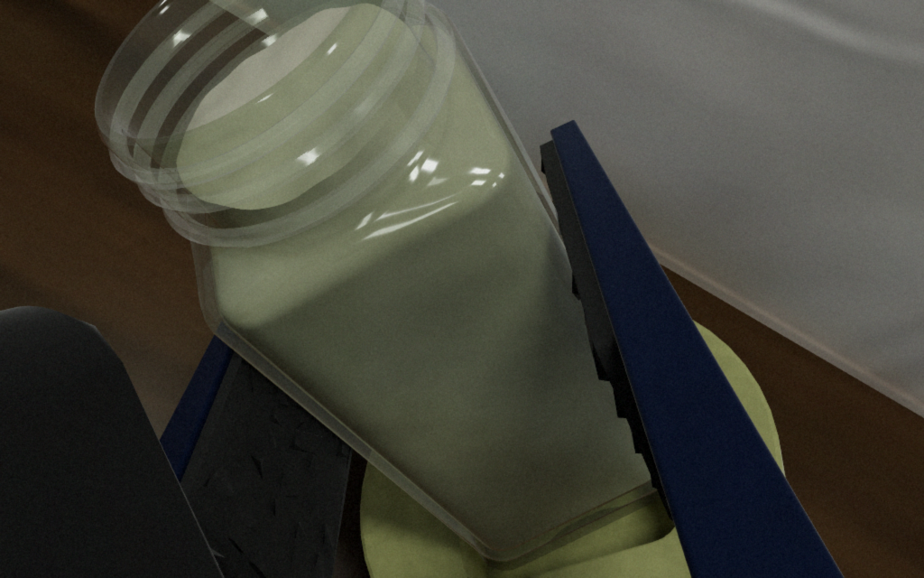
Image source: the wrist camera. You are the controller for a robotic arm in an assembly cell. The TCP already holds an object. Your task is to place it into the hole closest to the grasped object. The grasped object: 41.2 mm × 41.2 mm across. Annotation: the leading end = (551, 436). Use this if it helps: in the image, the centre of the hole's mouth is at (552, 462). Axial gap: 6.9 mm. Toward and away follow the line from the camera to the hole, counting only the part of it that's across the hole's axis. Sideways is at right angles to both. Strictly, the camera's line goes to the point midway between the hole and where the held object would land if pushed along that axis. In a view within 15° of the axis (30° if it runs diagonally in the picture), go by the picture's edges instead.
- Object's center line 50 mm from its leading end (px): (439, 290)
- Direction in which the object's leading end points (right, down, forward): [0.41, 0.56, 0.72]
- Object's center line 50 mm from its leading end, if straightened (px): (456, 272)
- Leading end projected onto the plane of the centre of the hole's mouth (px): (561, 453)
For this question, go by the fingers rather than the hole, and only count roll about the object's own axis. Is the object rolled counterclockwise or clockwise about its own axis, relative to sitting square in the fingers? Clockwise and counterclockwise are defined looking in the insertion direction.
Counterclockwise
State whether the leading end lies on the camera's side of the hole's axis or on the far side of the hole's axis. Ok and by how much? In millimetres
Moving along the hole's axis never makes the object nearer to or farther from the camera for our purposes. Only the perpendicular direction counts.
Far side, 1 mm
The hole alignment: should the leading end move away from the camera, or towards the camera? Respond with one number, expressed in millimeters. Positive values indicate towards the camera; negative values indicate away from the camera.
+1
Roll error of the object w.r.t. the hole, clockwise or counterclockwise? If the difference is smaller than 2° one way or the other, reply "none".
Counterclockwise
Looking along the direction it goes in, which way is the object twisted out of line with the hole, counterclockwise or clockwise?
It's twisted 8.3° counterclockwise out of line.
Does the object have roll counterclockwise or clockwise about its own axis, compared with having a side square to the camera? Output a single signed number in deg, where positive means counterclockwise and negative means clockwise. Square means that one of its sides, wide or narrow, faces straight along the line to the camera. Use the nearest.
-12.7
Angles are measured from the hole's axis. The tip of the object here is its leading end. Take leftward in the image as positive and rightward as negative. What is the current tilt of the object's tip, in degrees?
-4.0°
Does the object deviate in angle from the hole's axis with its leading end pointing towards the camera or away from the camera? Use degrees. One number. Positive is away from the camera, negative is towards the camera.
+1.6
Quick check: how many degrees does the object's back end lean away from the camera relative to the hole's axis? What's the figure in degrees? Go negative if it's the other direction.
-1.6
